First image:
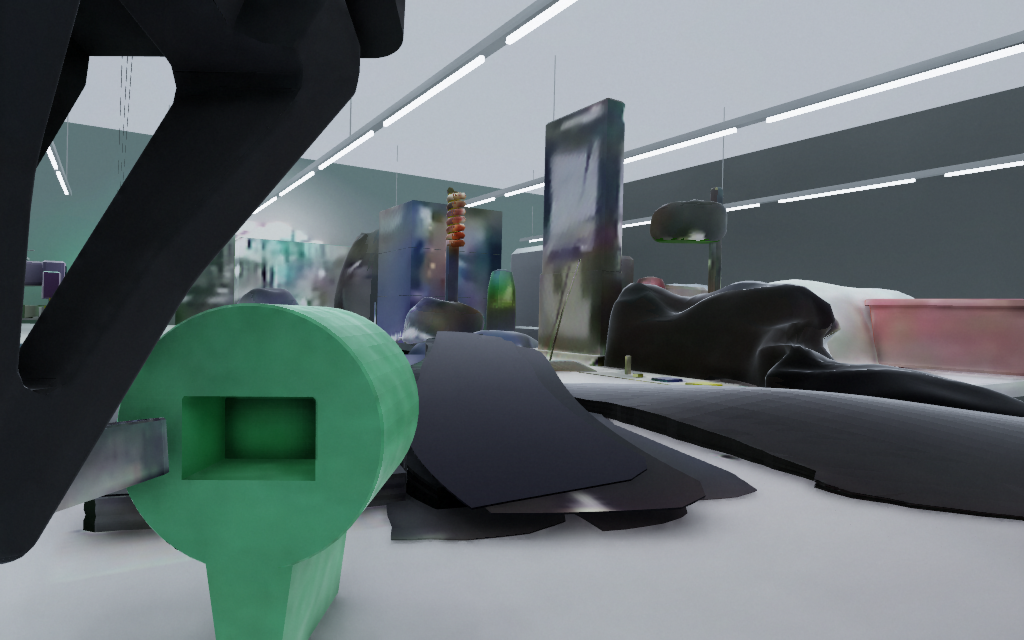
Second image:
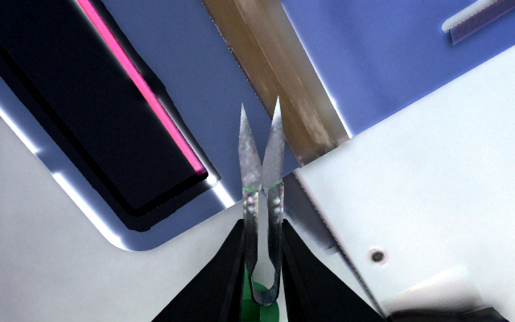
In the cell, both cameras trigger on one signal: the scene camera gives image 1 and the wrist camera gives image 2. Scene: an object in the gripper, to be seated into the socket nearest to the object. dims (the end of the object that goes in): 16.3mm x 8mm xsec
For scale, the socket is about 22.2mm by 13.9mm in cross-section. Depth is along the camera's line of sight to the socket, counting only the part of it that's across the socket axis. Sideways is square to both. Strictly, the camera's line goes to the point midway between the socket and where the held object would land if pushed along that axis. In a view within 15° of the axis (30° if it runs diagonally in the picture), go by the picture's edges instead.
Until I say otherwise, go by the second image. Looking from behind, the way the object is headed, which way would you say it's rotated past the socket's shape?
Counterclockwise.
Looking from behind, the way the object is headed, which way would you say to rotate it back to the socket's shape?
Clockwise.
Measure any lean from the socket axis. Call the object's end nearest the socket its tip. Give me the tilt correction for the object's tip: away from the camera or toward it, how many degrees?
Toward the camera, 5°
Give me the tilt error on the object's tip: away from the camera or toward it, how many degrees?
Away from the camera, 5°
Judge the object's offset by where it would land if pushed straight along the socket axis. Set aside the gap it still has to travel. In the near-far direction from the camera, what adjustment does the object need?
Move it farther from the camera.
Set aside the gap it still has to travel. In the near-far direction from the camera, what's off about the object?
It's too near the camera.
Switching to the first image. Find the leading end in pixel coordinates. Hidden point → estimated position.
(138, 445)
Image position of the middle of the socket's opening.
(248, 438)
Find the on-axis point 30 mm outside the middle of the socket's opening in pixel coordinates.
(139, 488)
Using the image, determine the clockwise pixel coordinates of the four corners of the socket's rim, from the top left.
(181, 396), (315, 397), (315, 480), (181, 479)
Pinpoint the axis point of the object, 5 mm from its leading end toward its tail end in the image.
(118, 450)
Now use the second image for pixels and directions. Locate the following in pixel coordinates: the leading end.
(264, 299)
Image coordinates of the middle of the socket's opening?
(240, 309)
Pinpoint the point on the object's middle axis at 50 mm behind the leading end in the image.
(263, 224)
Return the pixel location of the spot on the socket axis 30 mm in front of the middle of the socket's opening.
(239, 265)
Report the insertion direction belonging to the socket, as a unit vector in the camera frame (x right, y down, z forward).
[0.00, 0.97, 0.23]
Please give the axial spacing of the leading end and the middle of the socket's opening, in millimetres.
7.6 mm
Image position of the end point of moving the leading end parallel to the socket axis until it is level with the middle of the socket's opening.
(264, 310)
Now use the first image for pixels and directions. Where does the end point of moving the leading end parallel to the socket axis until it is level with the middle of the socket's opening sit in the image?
(166, 436)
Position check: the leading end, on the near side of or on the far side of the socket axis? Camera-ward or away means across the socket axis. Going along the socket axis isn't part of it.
Far side
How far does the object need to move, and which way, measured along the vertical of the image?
5.3 mm toward the bottom
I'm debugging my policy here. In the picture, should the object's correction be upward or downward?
Downward
